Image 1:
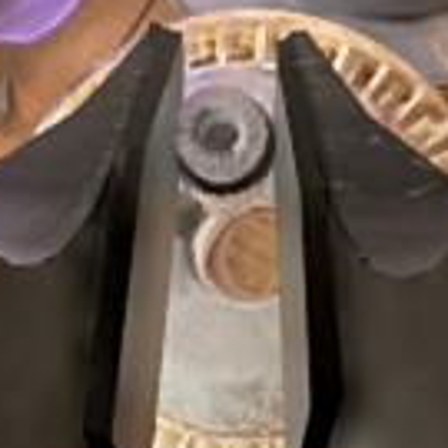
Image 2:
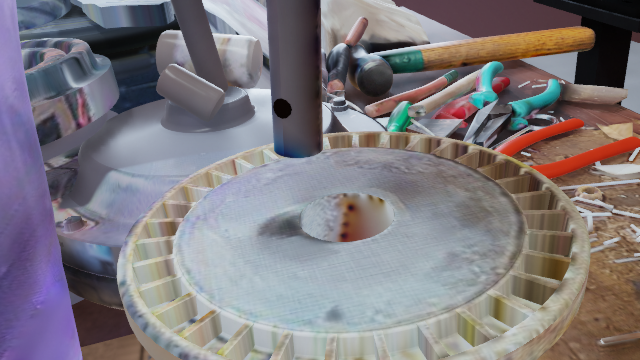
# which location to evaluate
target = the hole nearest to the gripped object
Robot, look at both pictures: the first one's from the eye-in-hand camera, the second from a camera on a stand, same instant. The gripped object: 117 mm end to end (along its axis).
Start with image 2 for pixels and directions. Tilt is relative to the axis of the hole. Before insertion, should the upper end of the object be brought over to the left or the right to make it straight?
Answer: left
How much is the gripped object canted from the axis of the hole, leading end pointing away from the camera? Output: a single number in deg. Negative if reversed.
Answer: -2
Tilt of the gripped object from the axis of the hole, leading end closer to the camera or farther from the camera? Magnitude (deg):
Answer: closer, 2°
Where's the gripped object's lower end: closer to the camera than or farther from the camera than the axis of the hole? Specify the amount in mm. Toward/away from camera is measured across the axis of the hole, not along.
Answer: farther, 9 mm
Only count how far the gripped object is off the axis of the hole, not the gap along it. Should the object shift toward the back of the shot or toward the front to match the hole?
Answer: Toward the front
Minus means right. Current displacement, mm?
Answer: 12 mm
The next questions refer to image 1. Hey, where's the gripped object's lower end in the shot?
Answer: (227, 190)
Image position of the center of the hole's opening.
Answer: (246, 251)
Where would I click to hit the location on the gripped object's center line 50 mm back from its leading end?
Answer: (225, 173)
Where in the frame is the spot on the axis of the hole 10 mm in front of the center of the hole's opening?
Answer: (243, 250)
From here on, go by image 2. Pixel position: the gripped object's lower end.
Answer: (298, 149)
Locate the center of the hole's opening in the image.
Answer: (346, 215)
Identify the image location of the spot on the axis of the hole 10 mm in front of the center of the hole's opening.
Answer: (343, 184)
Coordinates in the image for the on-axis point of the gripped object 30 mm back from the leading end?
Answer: (294, 43)
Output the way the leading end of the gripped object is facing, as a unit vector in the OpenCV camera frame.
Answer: [0.02, 0.91, 0.41]
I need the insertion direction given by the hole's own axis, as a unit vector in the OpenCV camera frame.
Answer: [0.09, 0.89, 0.45]
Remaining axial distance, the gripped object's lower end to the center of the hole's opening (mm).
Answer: 18 mm
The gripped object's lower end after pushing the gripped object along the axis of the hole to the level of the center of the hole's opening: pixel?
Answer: (304, 204)
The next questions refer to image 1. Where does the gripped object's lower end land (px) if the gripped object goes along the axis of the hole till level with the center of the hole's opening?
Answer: (233, 195)
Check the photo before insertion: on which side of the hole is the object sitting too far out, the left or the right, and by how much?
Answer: The left, 3 mm
